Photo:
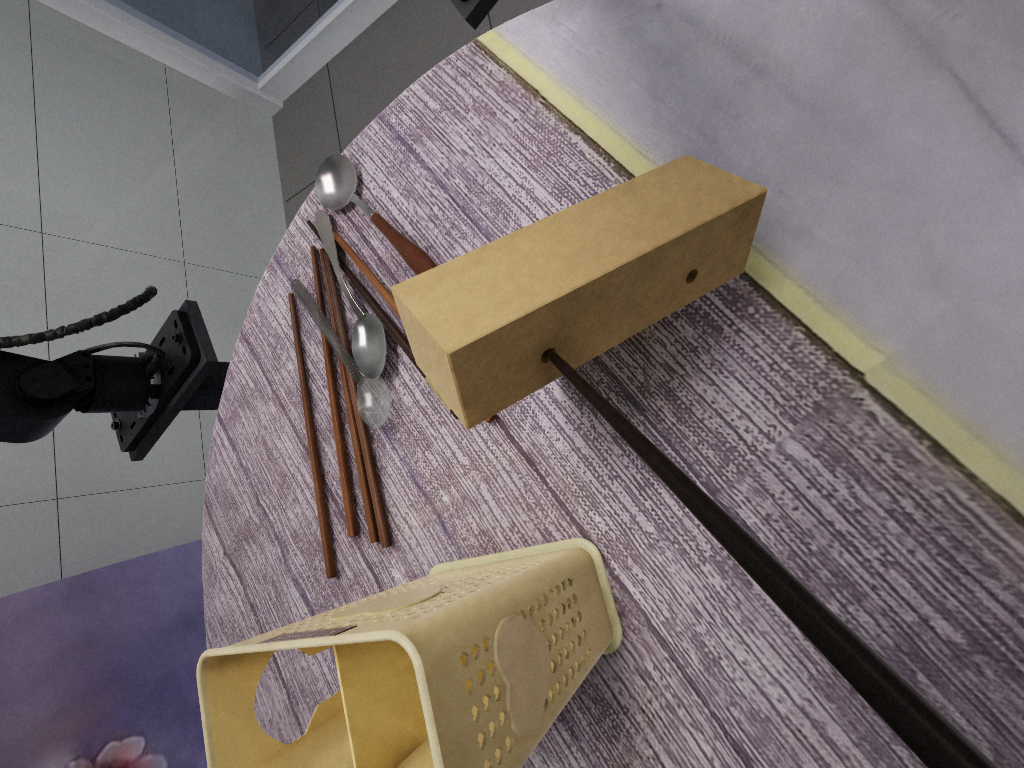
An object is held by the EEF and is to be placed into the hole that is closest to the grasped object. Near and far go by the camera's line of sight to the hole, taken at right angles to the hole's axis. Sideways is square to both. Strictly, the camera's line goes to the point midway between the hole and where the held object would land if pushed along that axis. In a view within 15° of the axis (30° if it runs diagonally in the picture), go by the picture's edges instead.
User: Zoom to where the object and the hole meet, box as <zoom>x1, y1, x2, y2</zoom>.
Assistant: <zoom>520, 320, 620, 420</zoom>
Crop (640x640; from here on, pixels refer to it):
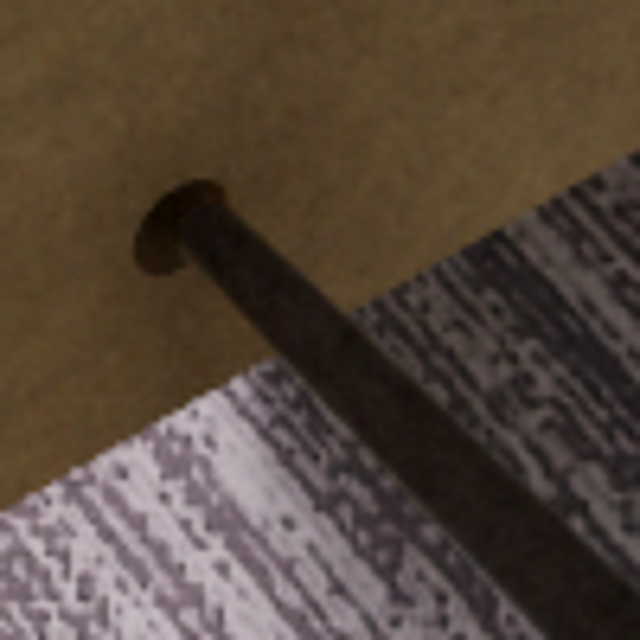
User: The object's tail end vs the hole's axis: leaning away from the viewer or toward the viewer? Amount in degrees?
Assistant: 14 deg toward
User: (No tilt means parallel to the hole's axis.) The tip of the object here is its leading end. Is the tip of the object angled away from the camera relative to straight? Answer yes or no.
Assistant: yes
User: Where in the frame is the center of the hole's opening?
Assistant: (180, 227)
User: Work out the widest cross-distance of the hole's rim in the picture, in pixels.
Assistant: 116
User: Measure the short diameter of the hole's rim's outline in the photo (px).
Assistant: 68
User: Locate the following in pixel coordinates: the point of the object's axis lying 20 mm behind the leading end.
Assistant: (376, 400)
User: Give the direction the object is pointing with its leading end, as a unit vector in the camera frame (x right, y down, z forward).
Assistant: [-0.39, -0.50, 0.78]
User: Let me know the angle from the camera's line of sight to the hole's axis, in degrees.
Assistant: 54
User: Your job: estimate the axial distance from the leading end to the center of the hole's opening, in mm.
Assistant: 1.3
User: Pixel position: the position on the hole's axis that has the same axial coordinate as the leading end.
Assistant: (193, 240)
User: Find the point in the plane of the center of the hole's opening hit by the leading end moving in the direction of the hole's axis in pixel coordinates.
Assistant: (189, 212)
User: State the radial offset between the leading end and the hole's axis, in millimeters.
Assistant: 1.0
